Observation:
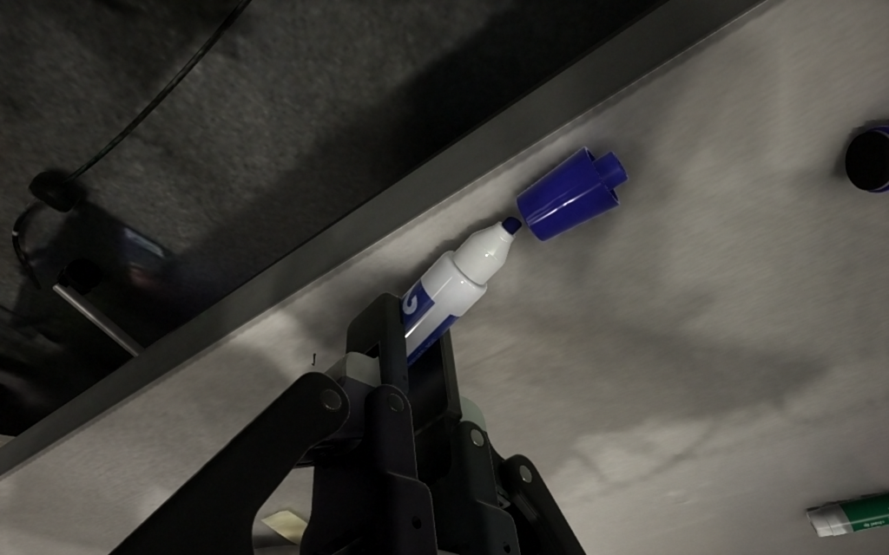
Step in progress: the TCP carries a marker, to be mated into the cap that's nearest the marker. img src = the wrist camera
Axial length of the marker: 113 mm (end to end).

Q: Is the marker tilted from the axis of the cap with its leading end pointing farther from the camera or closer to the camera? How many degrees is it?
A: farther, 5°
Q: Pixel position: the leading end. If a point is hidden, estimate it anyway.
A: (518, 219)
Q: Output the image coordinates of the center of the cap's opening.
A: (531, 218)
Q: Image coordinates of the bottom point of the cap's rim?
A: (543, 238)
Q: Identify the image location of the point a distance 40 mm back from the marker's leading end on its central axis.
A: (429, 310)
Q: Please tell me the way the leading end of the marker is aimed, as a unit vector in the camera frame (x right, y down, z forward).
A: [0.66, -0.68, -0.33]
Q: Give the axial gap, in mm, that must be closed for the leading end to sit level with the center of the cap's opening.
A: 2.5 mm
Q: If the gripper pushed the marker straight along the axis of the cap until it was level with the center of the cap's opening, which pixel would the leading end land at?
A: (526, 214)
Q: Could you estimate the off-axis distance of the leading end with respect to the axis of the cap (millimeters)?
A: 2.9 mm
